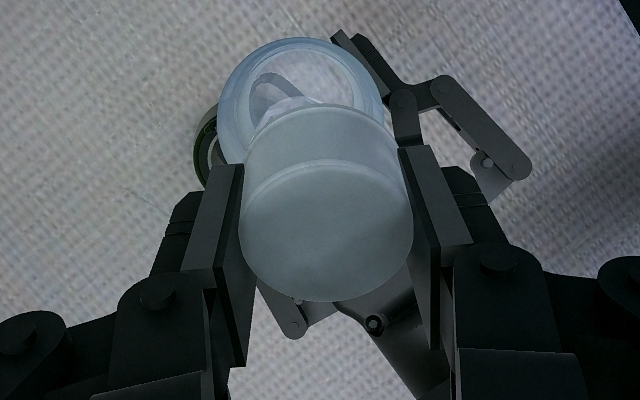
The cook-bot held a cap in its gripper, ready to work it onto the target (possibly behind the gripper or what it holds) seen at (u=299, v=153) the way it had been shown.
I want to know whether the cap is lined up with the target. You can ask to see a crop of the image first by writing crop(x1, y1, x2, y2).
crop(190, 60, 440, 310)
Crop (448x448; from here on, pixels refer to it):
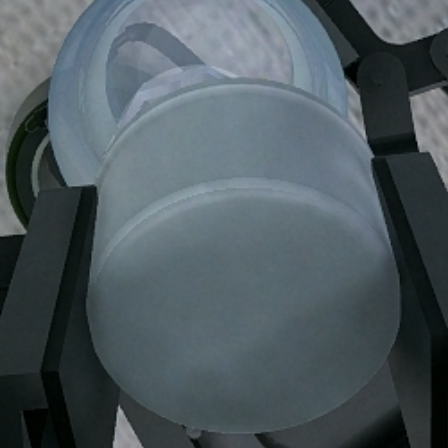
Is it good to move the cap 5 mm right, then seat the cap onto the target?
Not yet. That move goes the wrong way. Swing the cap's rear end 20 degrees toward the top of the picture, pivoting on its leading end. Shift the cap 5 mm left. Then guide it straight on.
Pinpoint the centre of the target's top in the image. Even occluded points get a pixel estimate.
(196, 166)
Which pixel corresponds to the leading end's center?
(237, 210)
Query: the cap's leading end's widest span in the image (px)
290
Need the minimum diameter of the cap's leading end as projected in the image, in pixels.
247
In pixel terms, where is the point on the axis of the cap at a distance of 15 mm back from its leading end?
(242, 284)
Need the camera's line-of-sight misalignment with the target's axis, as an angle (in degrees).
9
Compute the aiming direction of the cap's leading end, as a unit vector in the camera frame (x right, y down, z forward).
[-0.03, -0.56, 0.83]
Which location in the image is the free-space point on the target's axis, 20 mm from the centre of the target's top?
(195, 192)
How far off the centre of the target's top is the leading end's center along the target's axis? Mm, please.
Can't tell exactly from nearly end-on: probably 28 to 45 mm. A look from the side would help.
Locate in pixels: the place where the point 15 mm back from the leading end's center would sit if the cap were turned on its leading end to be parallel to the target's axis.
(242, 239)
